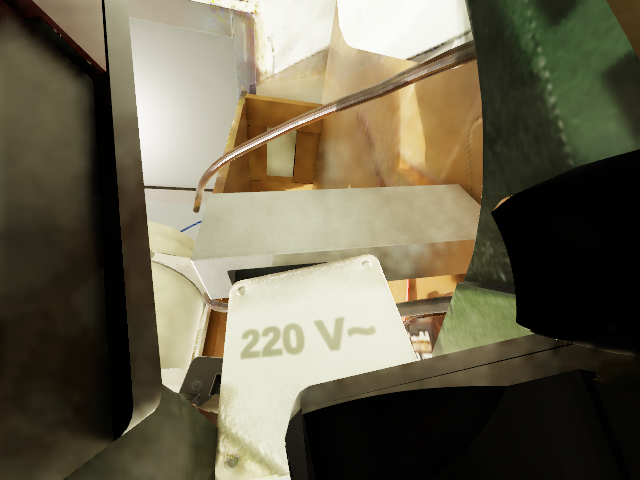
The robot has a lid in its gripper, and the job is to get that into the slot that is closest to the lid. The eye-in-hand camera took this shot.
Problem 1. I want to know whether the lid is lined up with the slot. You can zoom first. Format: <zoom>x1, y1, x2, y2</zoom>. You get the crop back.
<zoom>160, 180, 430, 450</zoom>
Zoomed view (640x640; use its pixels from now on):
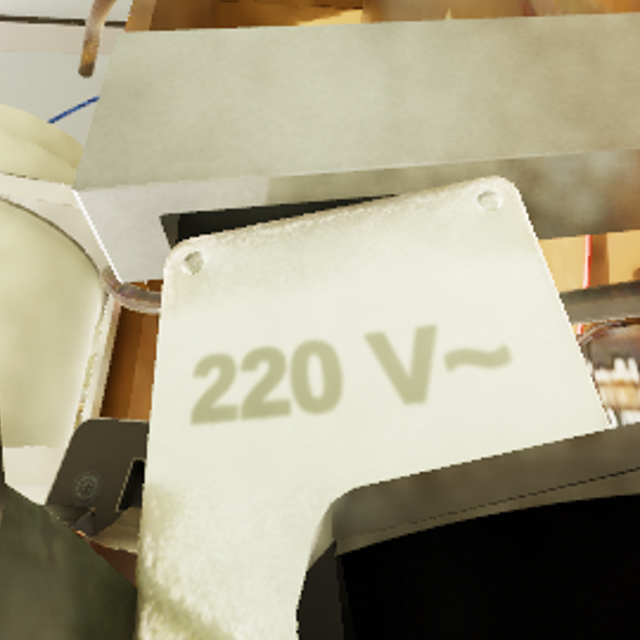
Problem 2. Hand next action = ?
Swing the lid's back end 4° nearer to the camera, pivoting on its leading end. Roll it 11° clockwise, as seen from its back end. Move the lid 1.6 mm further from the camera. Then slide it straight in.
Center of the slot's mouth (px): (345, 222)
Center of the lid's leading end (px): (344, 222)
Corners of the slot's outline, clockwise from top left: (157, 214), (517, 183), (501, 228), (174, 260)
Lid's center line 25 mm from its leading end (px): (358, 323)
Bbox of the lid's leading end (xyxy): [172, 171, 503, 270]
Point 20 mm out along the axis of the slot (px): (356, 296)
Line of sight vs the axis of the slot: 54°
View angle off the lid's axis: 58°
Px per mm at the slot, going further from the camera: 2.5
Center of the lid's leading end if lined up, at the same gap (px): (346, 226)
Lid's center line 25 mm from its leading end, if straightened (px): (357, 320)
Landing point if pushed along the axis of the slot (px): (343, 218)
